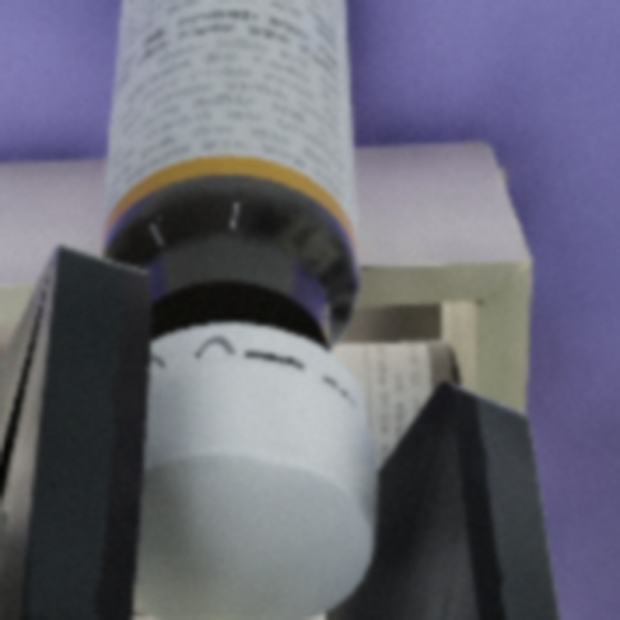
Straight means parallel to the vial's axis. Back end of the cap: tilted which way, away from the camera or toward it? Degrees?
Away from the camera, 3°
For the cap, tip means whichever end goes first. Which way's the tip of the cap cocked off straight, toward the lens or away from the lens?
Toward
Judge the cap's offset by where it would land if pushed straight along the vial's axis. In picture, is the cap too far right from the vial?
Yes
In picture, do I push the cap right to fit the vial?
No
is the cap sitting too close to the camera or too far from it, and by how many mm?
too close to the camera, 10 mm
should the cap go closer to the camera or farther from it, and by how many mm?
farther from the camera, 10 mm
